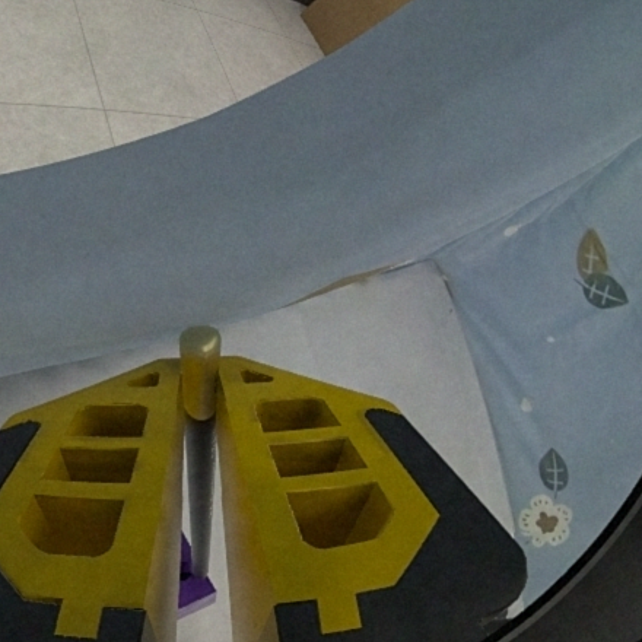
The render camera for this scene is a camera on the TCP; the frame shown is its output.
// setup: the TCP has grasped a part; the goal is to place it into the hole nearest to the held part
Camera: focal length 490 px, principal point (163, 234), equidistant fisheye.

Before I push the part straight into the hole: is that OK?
Not yet. Move the part 8.4 mm left and 1.9 mm up in the image. Then slide it straight in.
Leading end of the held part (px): (200, 572)
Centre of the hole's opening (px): (182, 570)
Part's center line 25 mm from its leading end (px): (200, 559)
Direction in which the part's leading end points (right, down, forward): [0.06, 0.79, 0.61]

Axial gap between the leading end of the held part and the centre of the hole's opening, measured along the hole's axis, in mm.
Hard to tell when looking along the axis: about 0 to 18 mm. A look from the side would help.
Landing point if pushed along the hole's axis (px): (200, 573)
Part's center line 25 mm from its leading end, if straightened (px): (200, 560)
